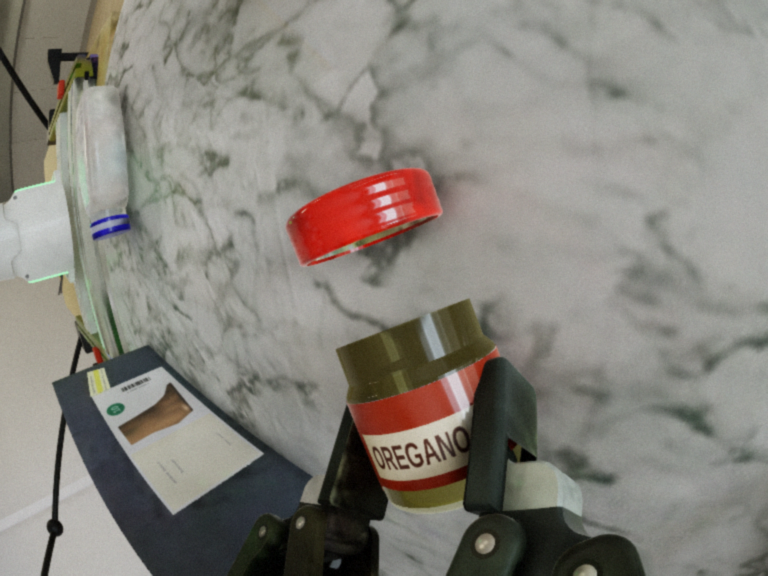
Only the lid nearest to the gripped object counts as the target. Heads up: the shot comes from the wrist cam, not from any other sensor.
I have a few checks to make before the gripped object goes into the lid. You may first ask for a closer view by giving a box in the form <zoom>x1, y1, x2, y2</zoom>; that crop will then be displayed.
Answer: <zoom>230, 160, 630, 560</zoom>
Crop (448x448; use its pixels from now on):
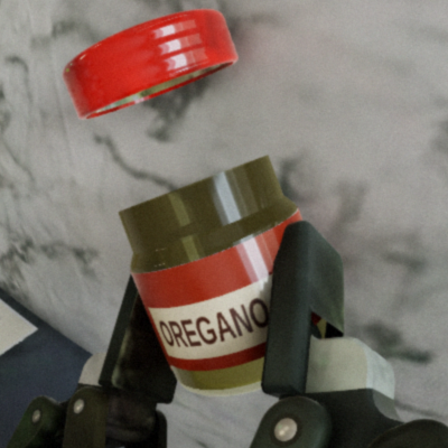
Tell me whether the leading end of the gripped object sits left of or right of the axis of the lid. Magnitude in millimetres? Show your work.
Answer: Leading end at (193, 183), lid at (159, 90)
Gap along the axis ≈ 25.1 mm
Pushed straight in, it lands at (157, 89)
Its miss has a component of 1.7 px left
Scale that way ≈ 3.96 px/mm
Offset = 1.7 / 3.96 = 0.4 mm
Final answer: left, 0.4 mm
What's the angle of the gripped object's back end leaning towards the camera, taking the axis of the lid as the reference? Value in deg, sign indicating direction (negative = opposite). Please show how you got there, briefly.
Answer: Leading end at (193, 183)
30 mm back along its center line: (234, 292)
If it were straight, that would be at (231, 285)
The difference has a component of 9.4 px towards the camera
At about 1.63 px/mm, that's 9.4 / 1.63 = 5.8 mm
Its back end leans asin(5.8 / 30) = 11° that way, so its leading end points away from the camera
Final answer: 11
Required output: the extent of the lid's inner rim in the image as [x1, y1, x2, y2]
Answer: [86, 61, 233, 118]
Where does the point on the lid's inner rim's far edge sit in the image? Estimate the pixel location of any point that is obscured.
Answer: (160, 94)
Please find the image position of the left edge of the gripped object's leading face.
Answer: (119, 211)
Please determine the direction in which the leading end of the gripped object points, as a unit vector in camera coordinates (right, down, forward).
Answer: [-0.35, -0.93, 0.13]
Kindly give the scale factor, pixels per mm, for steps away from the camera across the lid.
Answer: 0.3
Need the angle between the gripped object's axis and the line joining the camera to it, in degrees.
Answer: 89°
